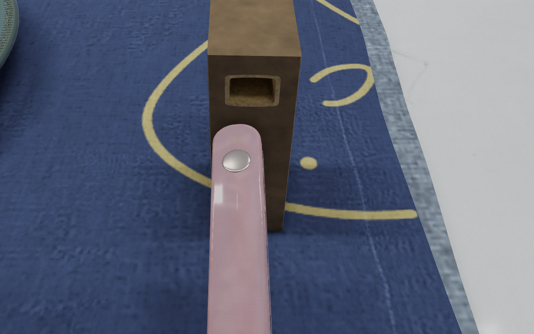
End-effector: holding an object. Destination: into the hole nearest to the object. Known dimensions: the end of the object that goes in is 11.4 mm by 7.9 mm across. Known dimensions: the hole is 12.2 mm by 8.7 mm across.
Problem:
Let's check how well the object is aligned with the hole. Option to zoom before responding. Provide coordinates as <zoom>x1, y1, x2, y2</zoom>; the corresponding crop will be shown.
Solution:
<zoom>30, 0, 300, 270</zoom>
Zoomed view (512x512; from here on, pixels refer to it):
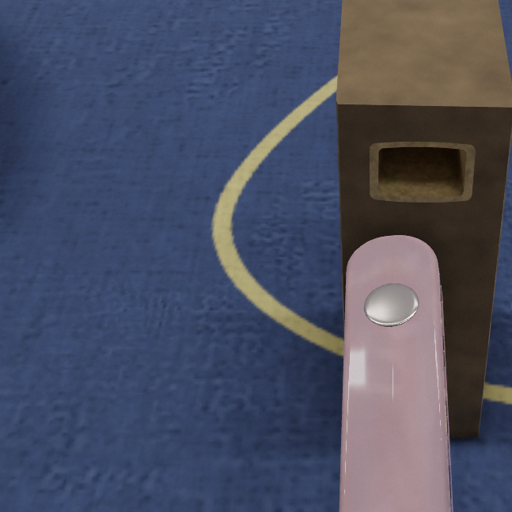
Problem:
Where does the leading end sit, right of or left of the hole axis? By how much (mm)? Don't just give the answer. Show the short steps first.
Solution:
Leading end at [394, 252], hole at [421, 172]
Gap along the axis ≈ 17.6 mm
Pushed straight in, it lands at [393, 170]
Its miss has a component of 27.9 px left
Scale that way ≈ 7.13 px/mm
Offset = 27.9 / 7.13 = 3.9 mm
Final answer: left, 3.9 mm
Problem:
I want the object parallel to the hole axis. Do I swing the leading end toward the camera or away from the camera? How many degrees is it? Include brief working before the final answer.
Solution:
If it were straight, the object would be seen about 41° from end-on
It's seen about 49° from end-on
Its back end leans 49 - 41 = 8° away from the camera, so its leading end points toward the camera
Final answer: away, 8 deg
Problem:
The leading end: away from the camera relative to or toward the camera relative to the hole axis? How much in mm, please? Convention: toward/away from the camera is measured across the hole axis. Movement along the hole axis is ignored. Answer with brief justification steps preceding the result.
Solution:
Leading end at [394, 252], hole at [421, 172]
Gap along the axis ≈ 17.6 mm
Pushed straight in, it lands at [393, 170]
Its miss has a component of 3.2 px toward the camera
Scale that way ≈ 5.81 px/mm
Offset = 3.2 / 5.81 = 0.6 mm
Final answer: toward, 0.6 mm
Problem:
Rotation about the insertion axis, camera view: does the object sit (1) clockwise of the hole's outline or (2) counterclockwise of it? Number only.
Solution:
2
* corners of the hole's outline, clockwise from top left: [378, 146], [467, 147], [463, 198], [378, 197]
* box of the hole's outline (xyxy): [378, 146, 467, 198]
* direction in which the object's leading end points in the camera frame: [-0.04, -0.79, 0.61]
